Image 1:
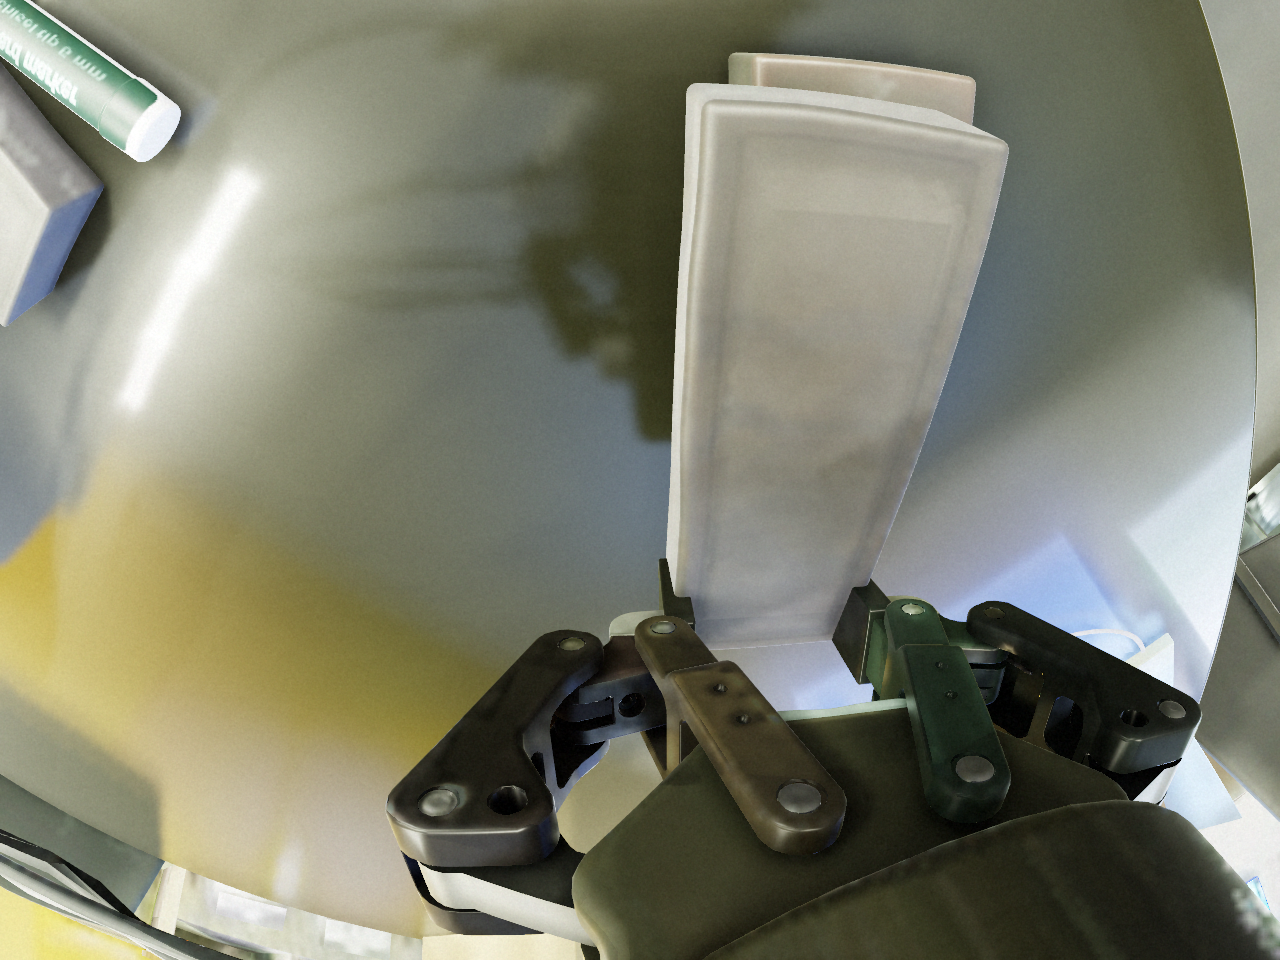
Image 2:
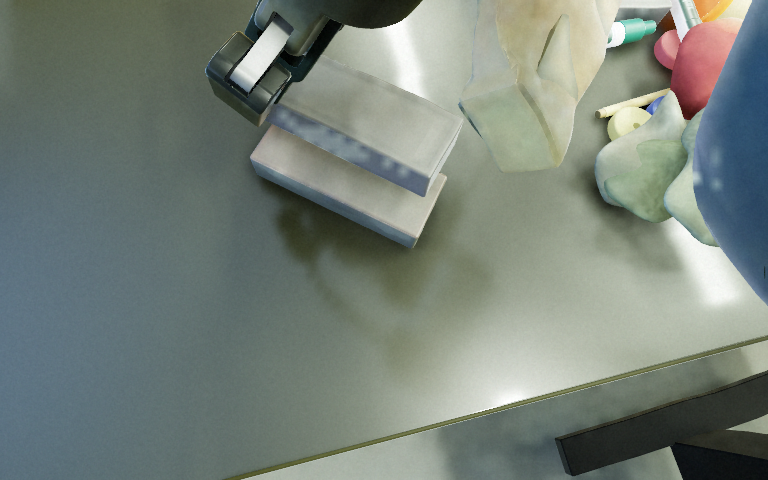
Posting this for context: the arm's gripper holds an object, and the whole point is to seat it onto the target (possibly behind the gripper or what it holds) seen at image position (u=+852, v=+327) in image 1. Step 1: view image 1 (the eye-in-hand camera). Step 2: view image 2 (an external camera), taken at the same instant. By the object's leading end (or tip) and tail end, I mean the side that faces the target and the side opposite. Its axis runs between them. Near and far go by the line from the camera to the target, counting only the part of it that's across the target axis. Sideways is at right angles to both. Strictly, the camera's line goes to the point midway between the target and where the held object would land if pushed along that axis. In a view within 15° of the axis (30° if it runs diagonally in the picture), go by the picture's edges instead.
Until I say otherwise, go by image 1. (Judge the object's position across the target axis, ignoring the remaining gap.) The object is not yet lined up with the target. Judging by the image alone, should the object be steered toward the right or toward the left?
Toward the right
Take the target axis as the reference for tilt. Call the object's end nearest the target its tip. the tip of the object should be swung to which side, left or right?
left
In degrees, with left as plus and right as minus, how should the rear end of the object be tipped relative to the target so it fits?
-4°
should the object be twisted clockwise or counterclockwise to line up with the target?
counterclockwise
